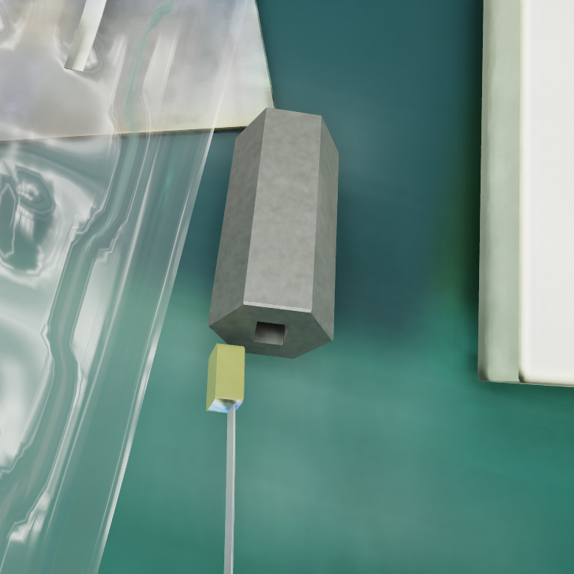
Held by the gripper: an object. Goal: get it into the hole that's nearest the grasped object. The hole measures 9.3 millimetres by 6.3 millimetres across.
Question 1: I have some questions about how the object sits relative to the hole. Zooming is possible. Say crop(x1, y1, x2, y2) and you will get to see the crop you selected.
crop(110, 270, 360, 520)
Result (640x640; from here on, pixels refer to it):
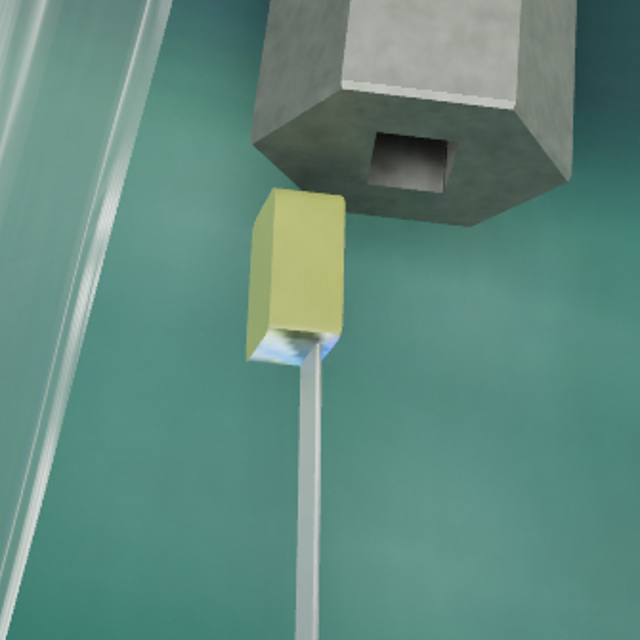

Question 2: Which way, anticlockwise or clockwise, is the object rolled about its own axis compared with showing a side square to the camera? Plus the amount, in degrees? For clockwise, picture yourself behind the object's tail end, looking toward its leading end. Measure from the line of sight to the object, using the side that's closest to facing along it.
12° clockwise

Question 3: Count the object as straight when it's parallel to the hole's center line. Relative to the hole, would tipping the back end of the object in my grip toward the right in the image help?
No

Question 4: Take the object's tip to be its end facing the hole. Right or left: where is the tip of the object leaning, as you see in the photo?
left

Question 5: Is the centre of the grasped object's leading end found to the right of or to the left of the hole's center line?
left

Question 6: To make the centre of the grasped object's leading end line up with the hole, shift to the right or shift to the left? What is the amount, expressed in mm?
8.4 mm right

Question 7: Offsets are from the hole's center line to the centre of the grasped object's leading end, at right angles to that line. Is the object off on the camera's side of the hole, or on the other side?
the other side

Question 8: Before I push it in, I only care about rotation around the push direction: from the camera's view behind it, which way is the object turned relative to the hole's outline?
Clockwise

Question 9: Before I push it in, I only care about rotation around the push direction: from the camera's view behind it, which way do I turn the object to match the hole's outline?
Counterclockwise
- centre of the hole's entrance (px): (411, 163)
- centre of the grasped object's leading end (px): (298, 208)
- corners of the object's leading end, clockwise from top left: (275, 182), (346, 191), (319, 232), (252, 224)
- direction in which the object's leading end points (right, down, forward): [-0.01, -0.87, 0.49]

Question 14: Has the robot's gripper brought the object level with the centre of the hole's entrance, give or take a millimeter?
no
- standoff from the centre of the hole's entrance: 3.3 mm
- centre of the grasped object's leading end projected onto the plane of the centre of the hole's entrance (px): (303, 170)
